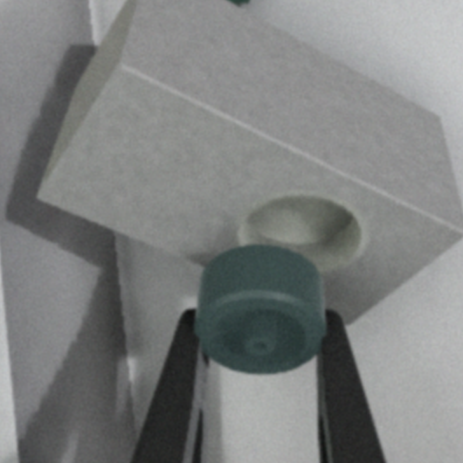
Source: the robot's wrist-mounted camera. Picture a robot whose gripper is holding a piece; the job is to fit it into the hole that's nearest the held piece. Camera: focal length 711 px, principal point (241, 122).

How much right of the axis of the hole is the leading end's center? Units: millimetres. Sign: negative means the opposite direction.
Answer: -6.6

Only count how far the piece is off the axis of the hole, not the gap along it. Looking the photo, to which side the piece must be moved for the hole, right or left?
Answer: Right

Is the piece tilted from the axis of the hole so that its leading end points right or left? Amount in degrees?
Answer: Left, 1°

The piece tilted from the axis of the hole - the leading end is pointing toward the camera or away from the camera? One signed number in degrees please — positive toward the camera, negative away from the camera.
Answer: -4

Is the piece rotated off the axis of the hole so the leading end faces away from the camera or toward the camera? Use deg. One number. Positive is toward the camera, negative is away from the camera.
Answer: -4

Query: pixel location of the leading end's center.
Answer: (261, 284)

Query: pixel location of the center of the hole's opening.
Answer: (299, 237)

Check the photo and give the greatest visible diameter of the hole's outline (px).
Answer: 122 px

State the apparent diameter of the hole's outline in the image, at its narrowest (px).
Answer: 79 px

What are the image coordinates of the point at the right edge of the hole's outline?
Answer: (361, 238)

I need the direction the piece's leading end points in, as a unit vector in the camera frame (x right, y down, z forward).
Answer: [0.04, -0.59, 0.80]

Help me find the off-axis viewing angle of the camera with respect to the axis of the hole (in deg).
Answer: 50°

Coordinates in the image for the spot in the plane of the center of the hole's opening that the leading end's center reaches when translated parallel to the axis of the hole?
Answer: (262, 241)

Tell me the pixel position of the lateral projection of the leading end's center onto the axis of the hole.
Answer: (300, 280)
